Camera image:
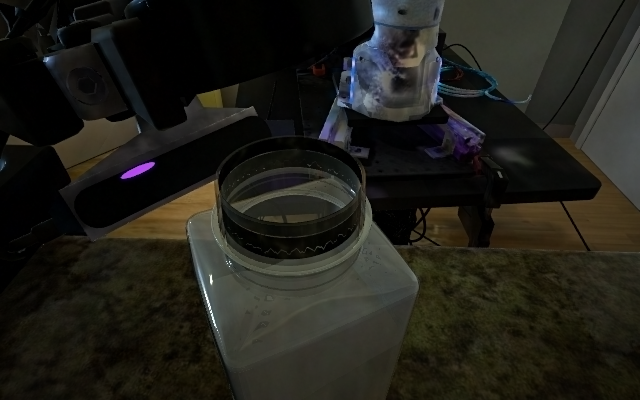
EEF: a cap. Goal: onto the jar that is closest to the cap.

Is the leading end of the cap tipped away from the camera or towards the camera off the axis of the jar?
Towards

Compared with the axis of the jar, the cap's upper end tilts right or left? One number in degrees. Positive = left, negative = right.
+16

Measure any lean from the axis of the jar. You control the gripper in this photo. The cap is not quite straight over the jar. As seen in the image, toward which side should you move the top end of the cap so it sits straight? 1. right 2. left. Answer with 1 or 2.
1

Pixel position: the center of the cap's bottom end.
(269, 56)

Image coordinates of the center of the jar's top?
(290, 173)

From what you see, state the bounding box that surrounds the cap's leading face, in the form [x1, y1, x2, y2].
[166, 21, 374, 98]

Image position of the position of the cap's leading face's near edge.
(259, 77)

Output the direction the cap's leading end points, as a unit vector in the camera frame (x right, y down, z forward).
[0.29, 0.83, 0.48]

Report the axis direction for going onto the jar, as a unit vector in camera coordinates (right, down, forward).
[-0.01, 0.76, 0.65]

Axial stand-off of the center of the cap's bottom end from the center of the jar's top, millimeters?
37.2 mm

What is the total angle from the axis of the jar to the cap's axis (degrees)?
20 degrees
